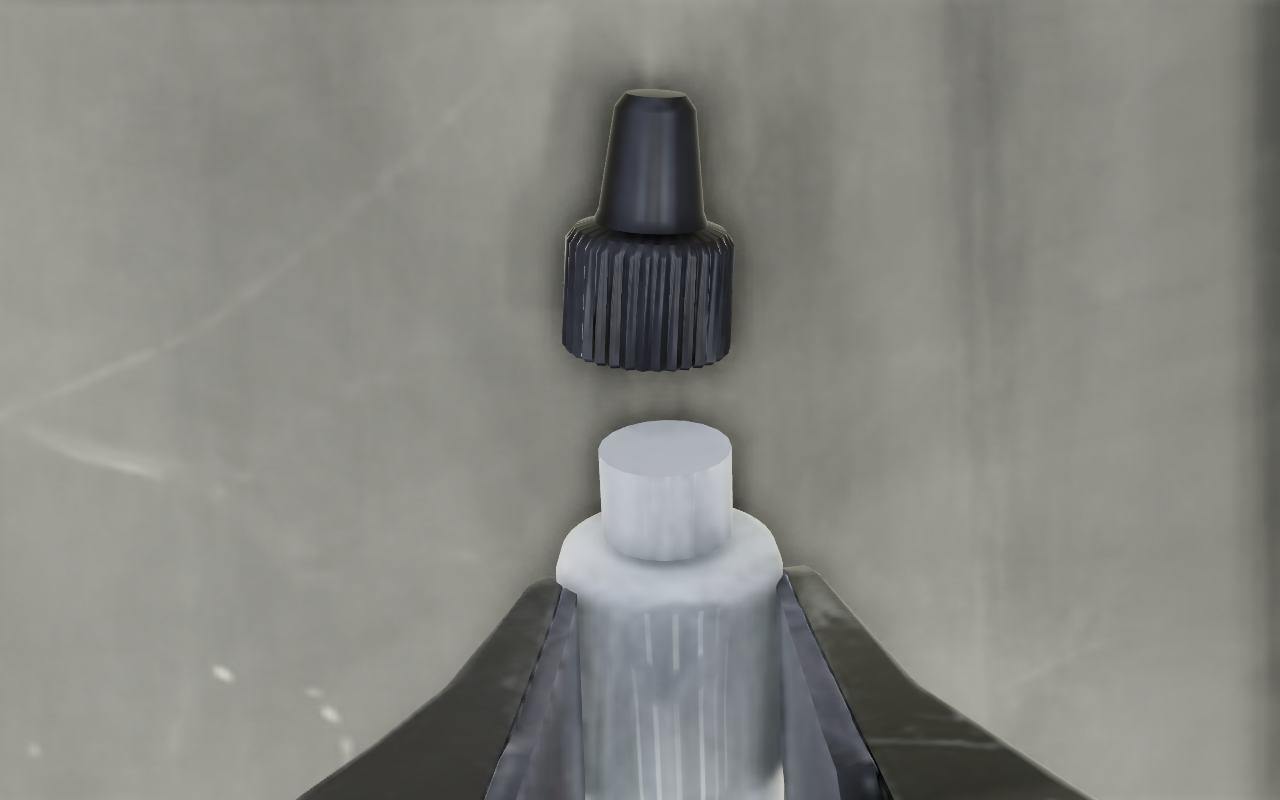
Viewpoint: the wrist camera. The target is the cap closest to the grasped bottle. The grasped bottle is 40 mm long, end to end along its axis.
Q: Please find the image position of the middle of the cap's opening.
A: (645, 348)

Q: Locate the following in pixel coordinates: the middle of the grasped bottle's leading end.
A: (664, 447)

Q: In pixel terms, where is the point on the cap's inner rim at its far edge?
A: (647, 329)

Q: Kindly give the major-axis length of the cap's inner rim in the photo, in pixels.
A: 136

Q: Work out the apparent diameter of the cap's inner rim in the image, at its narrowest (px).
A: 40

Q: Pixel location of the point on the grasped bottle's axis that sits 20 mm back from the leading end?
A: (671, 639)

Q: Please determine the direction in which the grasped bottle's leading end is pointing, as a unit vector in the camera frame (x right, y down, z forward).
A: [-0.04, -0.92, -0.40]

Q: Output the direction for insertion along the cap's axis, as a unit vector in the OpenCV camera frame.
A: [0.04, -0.95, -0.32]

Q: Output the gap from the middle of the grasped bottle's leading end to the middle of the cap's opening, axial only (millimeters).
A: 6.1

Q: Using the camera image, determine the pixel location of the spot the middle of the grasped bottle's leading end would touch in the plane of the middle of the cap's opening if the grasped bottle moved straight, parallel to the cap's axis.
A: (668, 382)

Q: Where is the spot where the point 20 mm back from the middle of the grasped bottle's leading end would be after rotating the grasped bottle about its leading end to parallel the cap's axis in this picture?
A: (654, 648)

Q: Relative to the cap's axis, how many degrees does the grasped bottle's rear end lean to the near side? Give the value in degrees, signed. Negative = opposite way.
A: -5

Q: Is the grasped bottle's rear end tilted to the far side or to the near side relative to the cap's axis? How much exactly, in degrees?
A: 5° to the far side

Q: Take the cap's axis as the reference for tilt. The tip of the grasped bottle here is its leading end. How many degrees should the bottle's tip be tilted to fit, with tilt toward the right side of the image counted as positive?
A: 4°

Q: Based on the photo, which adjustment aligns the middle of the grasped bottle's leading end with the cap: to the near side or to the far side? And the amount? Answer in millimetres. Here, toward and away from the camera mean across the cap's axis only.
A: 9.7 mm to the far side

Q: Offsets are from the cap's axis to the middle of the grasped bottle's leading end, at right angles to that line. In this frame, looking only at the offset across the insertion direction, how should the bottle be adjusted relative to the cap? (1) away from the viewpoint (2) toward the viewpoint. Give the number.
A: 1
